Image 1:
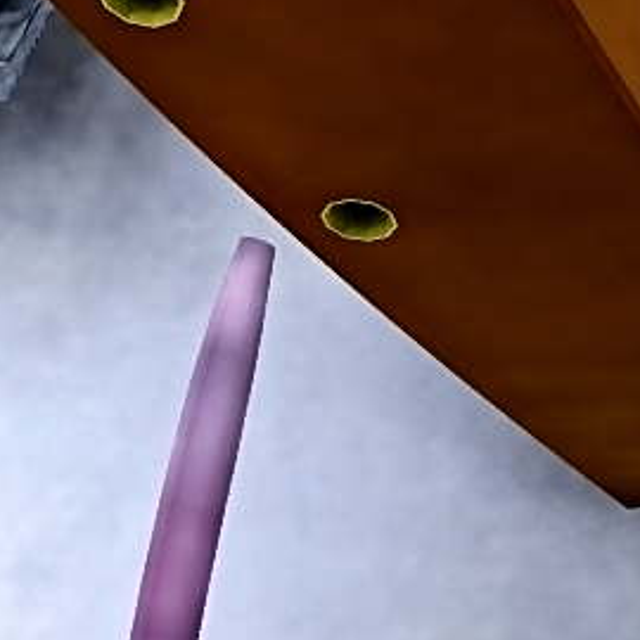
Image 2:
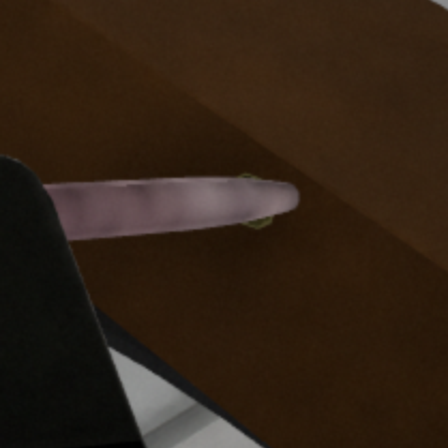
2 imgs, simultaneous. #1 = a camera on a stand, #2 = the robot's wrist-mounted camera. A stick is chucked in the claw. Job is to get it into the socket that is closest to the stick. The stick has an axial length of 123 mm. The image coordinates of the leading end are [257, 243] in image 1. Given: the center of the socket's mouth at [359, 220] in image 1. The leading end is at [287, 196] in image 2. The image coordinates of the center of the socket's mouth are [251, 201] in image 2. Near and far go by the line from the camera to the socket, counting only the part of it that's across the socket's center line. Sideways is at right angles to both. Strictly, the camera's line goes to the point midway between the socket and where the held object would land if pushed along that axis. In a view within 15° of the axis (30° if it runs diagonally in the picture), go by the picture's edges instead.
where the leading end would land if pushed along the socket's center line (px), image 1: [265, 200]

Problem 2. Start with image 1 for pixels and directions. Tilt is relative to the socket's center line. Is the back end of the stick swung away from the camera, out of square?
Yes

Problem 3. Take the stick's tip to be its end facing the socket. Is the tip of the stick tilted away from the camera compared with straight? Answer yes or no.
no
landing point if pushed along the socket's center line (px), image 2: [308, 185]
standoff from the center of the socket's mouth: 3.6 mm
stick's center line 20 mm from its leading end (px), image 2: [153, 206]
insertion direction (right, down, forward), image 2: [0.70, -0.25, 0.67]
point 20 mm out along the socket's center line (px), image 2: [120, 268]
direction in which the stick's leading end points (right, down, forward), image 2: [0.70, 0.00, 0.71]
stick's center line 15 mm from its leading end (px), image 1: [204, 451]

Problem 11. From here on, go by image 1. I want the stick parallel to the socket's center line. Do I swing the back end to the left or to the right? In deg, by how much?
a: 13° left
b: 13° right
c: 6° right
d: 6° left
c

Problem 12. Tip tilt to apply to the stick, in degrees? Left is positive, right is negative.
+6°

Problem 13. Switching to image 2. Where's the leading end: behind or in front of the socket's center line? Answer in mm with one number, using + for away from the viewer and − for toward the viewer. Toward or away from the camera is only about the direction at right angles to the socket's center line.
-6.8

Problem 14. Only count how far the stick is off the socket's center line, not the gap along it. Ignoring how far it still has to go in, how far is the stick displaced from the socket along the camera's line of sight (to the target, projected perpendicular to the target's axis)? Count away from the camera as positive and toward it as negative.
-6.8 mm

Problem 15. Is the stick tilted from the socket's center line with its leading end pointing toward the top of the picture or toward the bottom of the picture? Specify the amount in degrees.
13° down

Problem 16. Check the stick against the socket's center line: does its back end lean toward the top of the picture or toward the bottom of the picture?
up
